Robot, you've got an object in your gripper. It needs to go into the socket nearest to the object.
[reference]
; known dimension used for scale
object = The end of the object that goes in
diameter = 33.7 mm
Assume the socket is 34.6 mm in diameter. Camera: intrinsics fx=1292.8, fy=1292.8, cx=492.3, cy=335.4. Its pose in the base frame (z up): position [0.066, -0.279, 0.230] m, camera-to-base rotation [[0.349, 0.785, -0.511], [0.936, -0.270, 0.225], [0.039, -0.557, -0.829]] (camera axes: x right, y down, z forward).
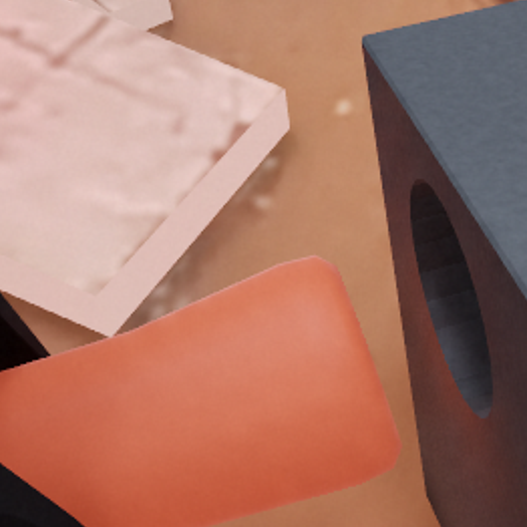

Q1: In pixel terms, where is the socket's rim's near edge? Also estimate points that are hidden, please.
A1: (475, 290)

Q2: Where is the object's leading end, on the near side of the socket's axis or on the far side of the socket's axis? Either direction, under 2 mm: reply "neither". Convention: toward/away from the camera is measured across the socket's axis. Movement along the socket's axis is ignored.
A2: Far side

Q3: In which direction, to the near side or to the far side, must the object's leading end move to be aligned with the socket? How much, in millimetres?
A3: 9 mm to the near side

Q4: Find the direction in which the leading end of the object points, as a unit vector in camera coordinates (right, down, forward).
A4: [0.93, -0.34, 0.12]

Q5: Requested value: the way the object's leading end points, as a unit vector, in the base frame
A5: [0.00, 0.99, 0.13]

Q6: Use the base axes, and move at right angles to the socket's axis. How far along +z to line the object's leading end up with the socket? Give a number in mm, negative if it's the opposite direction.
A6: 10

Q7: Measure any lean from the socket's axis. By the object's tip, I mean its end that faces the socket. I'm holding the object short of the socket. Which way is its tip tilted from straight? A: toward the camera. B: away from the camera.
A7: A

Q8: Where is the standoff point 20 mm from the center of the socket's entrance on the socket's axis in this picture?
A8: (311, 338)

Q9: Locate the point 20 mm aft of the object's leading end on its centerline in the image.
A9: (237, 404)

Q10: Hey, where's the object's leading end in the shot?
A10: (369, 356)

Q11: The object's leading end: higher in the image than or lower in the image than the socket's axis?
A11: Lower

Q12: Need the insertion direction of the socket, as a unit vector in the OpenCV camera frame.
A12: [0.94, -0.27, 0.23]

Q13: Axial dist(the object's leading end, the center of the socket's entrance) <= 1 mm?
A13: No

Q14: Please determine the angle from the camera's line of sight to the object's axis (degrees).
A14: 89

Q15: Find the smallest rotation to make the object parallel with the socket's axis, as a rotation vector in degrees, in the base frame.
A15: [-7, 0, 0]

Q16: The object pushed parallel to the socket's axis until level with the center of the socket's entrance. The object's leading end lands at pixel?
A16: (446, 334)

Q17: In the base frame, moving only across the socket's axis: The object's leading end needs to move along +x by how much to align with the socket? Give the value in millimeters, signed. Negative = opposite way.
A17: 1
